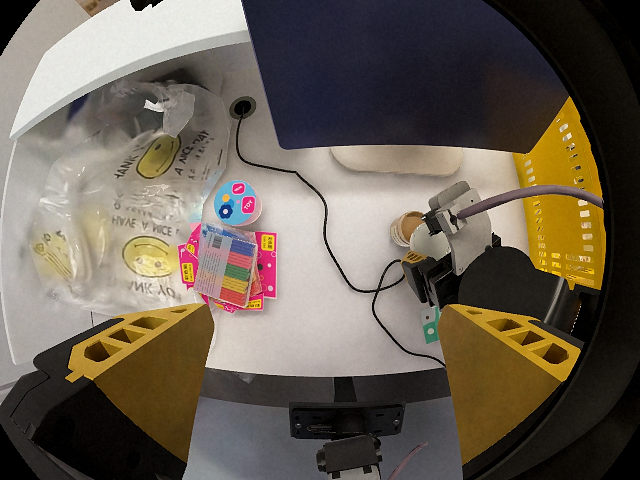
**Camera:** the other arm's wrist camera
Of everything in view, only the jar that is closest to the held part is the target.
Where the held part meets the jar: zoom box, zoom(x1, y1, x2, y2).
zoom(370, 200, 490, 320)
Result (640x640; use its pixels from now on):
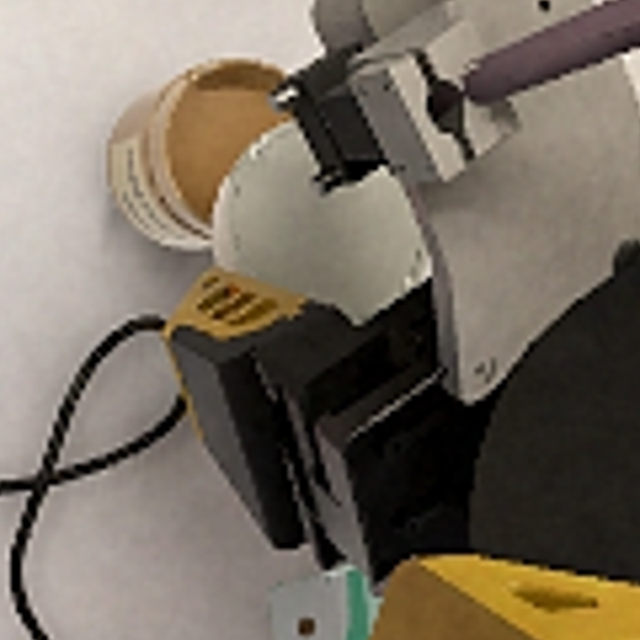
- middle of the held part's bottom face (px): (314,237)
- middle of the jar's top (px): (245,147)
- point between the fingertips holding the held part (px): (301,230)
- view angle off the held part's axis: 21.6°
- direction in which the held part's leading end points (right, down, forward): [0.14, 0.27, 0.95]
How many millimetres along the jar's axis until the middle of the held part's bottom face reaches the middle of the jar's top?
Can't tell exactly at this size: roughly 8 to 46 mm. A closer look would settle it.
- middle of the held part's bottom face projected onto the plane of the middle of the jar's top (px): (279,240)
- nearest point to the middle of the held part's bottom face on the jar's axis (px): (277,138)
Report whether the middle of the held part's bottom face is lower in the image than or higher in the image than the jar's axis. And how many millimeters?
lower, 26.2 mm
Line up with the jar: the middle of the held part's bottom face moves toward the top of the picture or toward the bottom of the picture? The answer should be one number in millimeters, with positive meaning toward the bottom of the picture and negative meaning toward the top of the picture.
-26.2
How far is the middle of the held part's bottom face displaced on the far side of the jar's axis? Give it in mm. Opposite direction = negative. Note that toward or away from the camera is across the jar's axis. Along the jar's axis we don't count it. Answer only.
5.2
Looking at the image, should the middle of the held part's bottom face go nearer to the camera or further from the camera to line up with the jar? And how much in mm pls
nearer, 5.2 mm
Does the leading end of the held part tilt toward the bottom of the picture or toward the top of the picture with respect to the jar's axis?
down
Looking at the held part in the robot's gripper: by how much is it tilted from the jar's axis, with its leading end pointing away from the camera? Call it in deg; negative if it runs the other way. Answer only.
5.1
